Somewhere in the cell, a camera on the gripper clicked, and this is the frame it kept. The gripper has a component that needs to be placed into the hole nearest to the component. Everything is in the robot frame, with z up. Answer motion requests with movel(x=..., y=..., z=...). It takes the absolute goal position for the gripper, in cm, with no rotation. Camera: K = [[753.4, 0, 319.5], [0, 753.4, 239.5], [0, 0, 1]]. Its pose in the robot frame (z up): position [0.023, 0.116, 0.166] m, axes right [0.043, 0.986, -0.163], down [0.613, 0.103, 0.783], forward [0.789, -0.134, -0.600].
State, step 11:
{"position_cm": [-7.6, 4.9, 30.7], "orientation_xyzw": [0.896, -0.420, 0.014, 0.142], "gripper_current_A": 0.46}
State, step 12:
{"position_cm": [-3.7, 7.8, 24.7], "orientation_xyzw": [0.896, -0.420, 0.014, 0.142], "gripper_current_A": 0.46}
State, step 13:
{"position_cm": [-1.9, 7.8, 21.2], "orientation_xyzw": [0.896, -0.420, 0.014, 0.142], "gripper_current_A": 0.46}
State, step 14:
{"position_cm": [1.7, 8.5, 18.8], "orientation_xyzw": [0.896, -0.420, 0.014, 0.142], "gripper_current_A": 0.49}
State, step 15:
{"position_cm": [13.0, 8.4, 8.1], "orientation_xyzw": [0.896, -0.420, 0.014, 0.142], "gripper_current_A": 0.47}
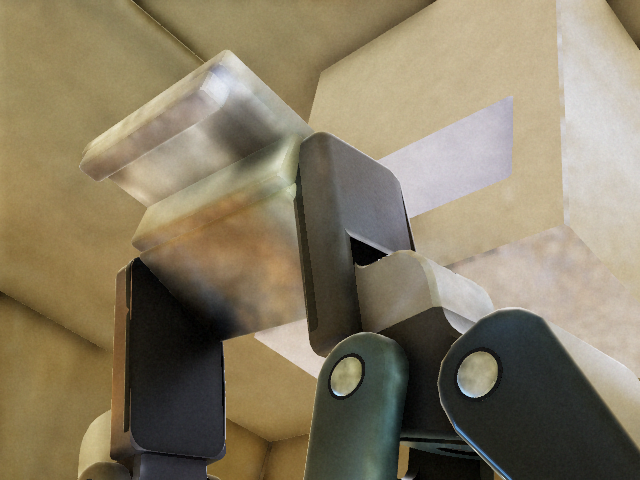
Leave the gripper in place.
movel(x=13.0, y=8.4, z=8.1)
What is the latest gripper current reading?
0.47 A
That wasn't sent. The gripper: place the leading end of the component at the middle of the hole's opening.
movel(x=12.3, y=10.2, z=5.8)
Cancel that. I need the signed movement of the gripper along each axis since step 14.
[11.3, -0.1, -10.7]
